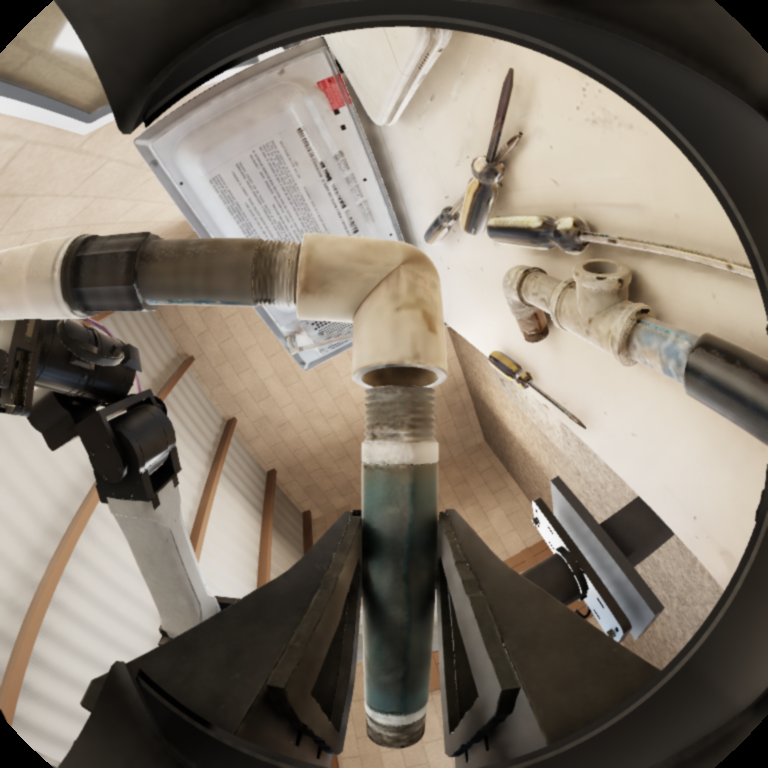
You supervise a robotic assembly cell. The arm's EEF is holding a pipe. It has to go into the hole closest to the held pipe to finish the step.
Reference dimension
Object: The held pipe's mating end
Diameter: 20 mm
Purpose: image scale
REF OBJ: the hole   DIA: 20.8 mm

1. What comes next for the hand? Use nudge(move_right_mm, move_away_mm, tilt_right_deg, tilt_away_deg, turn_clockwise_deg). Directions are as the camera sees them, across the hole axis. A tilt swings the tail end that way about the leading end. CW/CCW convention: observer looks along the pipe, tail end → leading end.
nudge(0.0, 0.2, 1, -7, 0)

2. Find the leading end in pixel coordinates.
[400, 390]

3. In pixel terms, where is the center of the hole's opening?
[399, 379]

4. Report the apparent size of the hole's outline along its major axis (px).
74

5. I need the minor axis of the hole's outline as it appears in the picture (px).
22

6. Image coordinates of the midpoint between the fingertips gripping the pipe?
[400, 527]

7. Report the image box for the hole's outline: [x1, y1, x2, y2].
[362, 366, 436, 389]

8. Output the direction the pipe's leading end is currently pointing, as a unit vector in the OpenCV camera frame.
[0.00, -0.99, 0.15]

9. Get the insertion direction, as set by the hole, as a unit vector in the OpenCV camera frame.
[0.00, -0.96, 0.28]

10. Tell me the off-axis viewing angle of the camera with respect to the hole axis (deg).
73

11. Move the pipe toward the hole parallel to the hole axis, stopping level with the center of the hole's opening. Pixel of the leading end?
[399, 378]
